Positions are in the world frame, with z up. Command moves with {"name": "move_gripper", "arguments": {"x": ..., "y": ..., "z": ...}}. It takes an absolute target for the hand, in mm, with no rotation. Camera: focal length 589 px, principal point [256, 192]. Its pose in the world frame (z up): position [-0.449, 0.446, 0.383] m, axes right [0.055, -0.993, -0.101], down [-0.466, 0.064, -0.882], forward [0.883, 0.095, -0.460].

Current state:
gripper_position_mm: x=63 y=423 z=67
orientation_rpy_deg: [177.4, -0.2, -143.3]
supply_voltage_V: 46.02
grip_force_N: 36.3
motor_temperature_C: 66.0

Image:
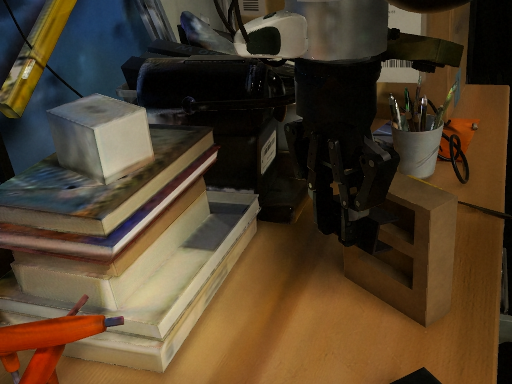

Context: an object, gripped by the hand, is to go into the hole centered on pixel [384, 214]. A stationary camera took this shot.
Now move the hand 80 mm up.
{"name": "move_gripper", "arguments": {"x": 63, "y": 423, "z": 147}}
